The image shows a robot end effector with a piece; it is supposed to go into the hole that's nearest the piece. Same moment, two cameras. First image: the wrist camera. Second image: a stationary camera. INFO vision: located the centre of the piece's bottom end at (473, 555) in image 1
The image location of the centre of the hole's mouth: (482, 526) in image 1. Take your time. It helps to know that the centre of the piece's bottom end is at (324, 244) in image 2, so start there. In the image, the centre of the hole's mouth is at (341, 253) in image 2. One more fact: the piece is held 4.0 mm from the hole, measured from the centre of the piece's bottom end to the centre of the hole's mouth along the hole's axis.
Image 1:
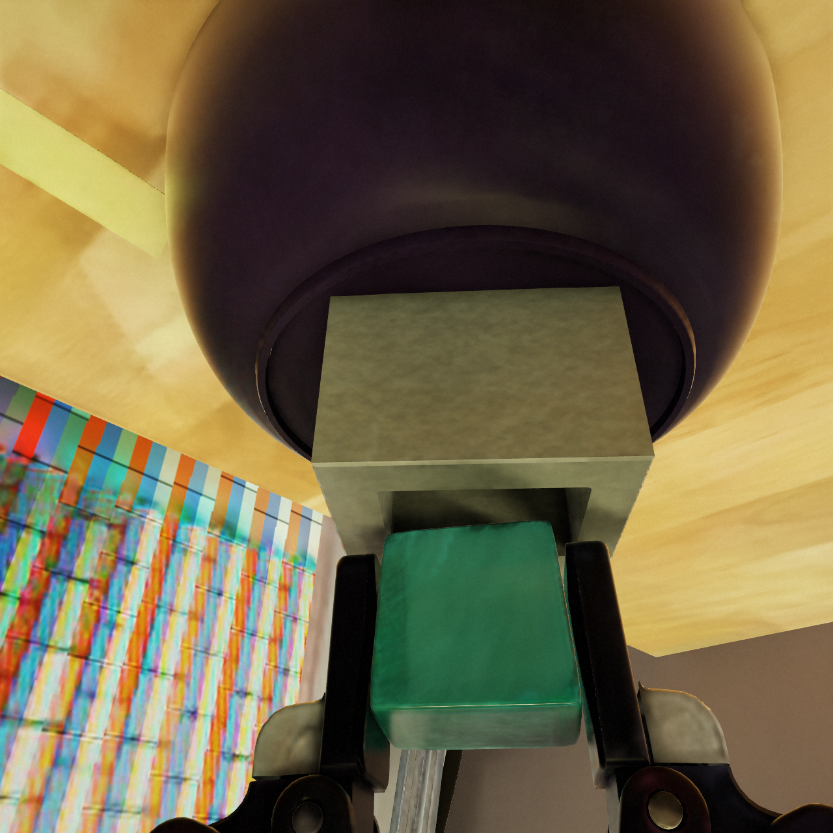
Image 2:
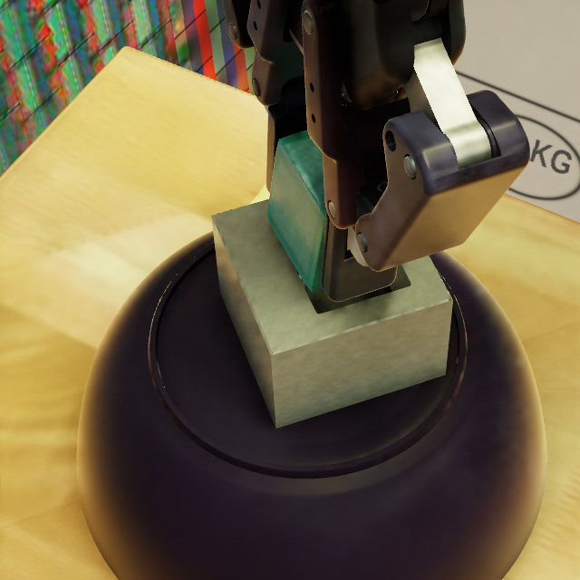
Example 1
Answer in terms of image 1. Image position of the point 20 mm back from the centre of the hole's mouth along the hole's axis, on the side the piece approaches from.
(486, 626)

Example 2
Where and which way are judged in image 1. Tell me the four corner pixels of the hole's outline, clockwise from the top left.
(375, 491), (593, 487), (572, 556), (391, 558)

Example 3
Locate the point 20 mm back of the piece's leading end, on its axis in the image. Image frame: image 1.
(476, 652)

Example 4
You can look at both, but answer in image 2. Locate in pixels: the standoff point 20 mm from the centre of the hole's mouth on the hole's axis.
(341, 210)

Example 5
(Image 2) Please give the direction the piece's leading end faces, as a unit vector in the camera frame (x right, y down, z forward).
[-0.08, 0.65, 0.76]

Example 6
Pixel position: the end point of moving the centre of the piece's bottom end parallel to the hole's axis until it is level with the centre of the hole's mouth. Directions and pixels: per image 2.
(324, 253)

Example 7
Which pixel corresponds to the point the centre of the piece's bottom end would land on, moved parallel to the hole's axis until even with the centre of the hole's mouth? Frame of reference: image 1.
(472, 537)

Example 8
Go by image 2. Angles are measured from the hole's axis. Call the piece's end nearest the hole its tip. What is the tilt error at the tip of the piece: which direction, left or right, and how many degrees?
Left, 6°

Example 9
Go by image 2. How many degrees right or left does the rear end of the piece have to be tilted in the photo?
6° left.

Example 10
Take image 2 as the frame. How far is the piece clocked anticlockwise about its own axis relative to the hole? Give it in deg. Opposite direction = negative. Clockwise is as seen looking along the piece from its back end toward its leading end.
+6

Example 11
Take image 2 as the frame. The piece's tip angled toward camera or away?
toward

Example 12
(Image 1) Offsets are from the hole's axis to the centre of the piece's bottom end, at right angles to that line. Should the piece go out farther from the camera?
No
